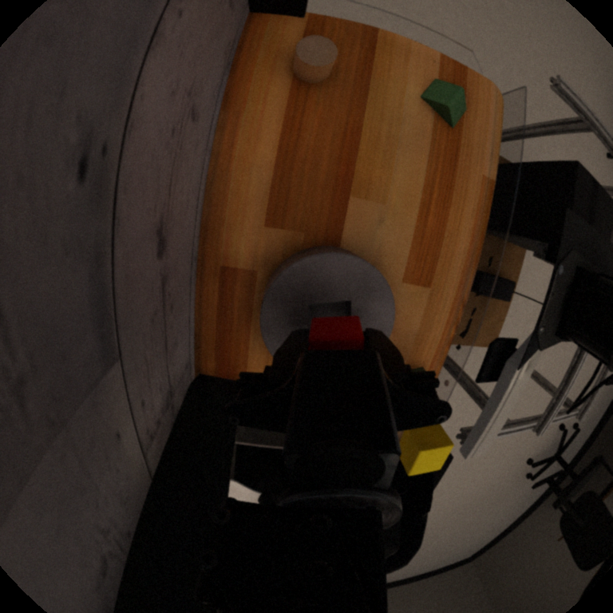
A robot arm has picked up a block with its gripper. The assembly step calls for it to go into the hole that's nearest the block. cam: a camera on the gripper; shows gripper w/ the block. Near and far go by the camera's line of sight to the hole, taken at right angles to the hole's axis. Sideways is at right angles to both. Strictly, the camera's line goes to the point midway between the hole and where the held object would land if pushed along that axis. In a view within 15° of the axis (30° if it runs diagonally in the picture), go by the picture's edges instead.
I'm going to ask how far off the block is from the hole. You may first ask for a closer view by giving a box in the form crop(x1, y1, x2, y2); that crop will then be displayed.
crop(270, 280, 370, 380)
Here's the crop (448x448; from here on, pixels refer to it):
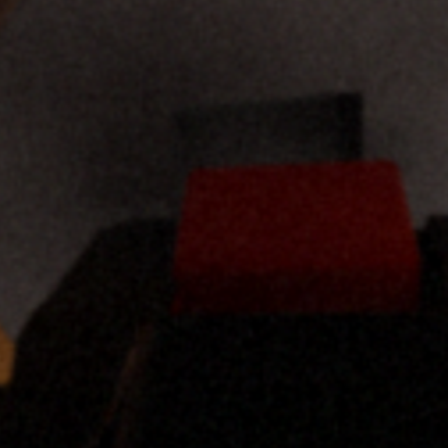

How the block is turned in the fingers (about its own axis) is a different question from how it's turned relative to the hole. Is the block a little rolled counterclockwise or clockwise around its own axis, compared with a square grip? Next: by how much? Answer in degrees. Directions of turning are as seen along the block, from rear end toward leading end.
counterclockwise, 3°

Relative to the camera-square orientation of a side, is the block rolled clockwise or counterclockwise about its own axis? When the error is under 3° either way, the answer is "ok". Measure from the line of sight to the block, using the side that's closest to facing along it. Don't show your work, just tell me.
ok

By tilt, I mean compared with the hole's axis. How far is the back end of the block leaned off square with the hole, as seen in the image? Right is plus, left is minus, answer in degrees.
-11°

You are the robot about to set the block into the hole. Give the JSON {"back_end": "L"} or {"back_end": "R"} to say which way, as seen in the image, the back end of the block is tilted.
{"back_end": "L"}

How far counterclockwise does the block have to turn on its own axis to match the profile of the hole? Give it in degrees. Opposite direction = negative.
-2

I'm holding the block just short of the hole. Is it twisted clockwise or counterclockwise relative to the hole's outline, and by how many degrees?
Counterclockwise, 2 degrees.
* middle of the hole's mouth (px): (269, 188)
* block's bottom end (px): (296, 251)
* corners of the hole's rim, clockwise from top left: (168, 108), (362, 91), (362, 261), (179, 281)
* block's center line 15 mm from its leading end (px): (297, 308)
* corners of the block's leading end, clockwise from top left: (186, 165), (397, 154), (398, 332), (203, 340)
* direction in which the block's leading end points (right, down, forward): [0.09, -0.40, 0.91]
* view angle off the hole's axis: 26°
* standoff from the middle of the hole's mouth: 22 mm
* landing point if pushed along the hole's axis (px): (270, 190)
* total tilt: 11°
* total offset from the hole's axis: 0 mm
